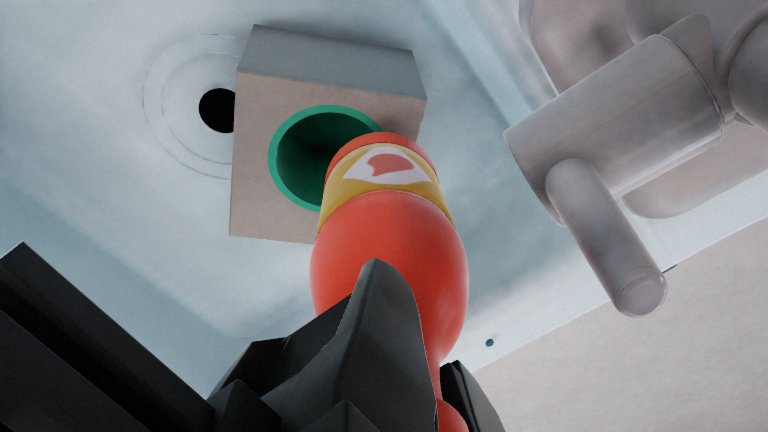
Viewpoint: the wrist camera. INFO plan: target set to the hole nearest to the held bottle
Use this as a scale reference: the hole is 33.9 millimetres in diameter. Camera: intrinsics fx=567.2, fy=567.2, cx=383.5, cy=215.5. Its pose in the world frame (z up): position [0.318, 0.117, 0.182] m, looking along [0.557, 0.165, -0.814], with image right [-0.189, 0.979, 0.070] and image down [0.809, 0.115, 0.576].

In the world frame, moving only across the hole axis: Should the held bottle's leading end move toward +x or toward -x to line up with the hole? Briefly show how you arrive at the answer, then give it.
Move to the right ≈ -14.9 mm, along [-0.21, 0.98, 0.00]
Move away from the viewer ≈ -1.9 mm, along [0.98, 0.21, 0.00]
x: -14.9 × -0.21 + -1.9 × 0.98 = 1.3 mm
Answer: +x
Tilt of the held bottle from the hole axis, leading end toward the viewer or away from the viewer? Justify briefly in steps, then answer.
Leading end at (381, 184)
30 mm back along its center line: (384, 225)
If it were straight, that would be at (388, 247)
The difference has a component of 20.0 px toward the viewer
At about 3.14 px/mm, that's 20.0 / 3.14 = 6.4 mm
Its rear end leans asin(6.4 / 30) = 12° that way, so its leading end points away from the viewer
Answer: away
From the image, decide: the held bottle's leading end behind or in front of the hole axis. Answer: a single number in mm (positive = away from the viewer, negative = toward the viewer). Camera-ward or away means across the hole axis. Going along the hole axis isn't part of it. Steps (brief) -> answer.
Leading end at (381, 184), hole at (330, 162)
Gap along the axis ≈ 11.8 mm
Pushed straight in, it lands at (378, 165)
Its miss has a component of 5.2 px away from the viewer
Scale that way ≈ 2.77 px/mm
Offset = 5.2 / 2.77 = 1.9 mm
Answer: 1.9
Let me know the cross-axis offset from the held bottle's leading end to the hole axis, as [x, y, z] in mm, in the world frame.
[1.3, -15.0, 0.0]
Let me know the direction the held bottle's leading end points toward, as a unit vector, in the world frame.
[0.20, 0.07, -0.98]
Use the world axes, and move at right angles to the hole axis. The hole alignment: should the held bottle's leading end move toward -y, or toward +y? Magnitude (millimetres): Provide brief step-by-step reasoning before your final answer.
Move to the right ≈ -14.9 mm, along [-0.21, 0.98, 0.00]
Move away from the viewer ≈ -1.9 mm, along [0.98, 0.21, 0.00]
y: -14.9 × 0.98 + -1.9 × 0.21 = -15.0 mm
Answer: -y, 15.0 mm
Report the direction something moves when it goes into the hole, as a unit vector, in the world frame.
[0.00, 0.00, -1.00]
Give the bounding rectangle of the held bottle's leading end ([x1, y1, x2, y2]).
[325, 130, 436, 235]
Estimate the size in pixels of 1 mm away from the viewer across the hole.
2.8
